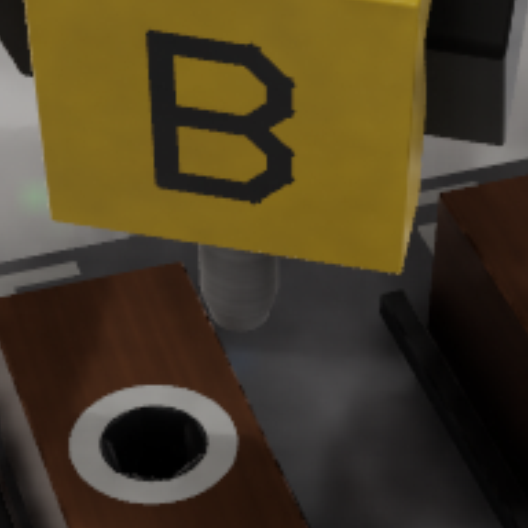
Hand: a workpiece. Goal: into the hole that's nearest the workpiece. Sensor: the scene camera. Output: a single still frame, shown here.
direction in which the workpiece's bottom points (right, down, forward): [-0.10, 0.63, 0.77]
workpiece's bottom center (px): (240, 313)
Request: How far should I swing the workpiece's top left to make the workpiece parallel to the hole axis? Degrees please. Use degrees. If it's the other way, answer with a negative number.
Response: -1
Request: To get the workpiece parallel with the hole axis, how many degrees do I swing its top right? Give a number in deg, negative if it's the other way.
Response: 1
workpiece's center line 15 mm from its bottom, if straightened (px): (239, 160)
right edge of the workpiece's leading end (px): (273, 312)
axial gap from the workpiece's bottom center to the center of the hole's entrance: 15.3 mm
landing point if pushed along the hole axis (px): (240, 448)
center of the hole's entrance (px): (153, 442)
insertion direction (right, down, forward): [-0.10, 0.68, 0.73]
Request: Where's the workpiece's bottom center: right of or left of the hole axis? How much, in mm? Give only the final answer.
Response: 7.2 mm right
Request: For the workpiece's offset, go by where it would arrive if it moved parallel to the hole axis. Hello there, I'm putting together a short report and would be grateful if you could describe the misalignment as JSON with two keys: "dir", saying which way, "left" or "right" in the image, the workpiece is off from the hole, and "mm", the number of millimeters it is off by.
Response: {"dir": "right", "mm": 7.2}
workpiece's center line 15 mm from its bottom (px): (237, 168)
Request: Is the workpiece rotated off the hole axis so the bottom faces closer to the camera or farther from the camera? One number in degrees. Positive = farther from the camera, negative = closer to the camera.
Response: 4
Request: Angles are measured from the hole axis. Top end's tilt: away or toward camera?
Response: toward
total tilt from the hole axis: 4°
